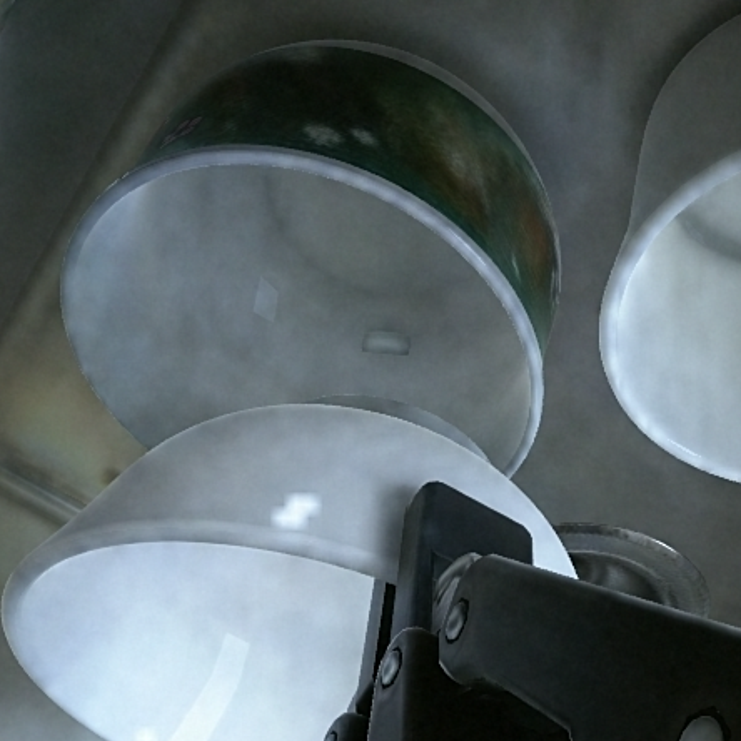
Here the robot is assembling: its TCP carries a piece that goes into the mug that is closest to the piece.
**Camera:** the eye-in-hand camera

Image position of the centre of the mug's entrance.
(300, 379)
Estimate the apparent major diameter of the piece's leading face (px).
249 px
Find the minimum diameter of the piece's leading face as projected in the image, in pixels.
152 px
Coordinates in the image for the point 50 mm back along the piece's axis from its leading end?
(326, 655)
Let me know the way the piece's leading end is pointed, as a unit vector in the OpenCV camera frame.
[0.17, -0.73, 0.66]
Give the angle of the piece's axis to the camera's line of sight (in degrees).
52°
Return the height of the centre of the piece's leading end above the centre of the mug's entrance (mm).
9 mm
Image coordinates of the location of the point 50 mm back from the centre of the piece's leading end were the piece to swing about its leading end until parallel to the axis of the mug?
(329, 652)
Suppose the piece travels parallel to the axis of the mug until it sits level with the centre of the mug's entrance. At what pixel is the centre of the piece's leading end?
(389, 456)
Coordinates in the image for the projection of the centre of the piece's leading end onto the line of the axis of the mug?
(289, 405)
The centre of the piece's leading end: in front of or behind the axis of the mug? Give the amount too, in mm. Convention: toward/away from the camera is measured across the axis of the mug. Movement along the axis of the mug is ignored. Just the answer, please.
behind, 15 mm
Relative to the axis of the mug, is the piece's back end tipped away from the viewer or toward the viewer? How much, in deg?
away, 2°
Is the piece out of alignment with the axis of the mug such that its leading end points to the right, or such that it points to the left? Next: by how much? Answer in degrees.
0°
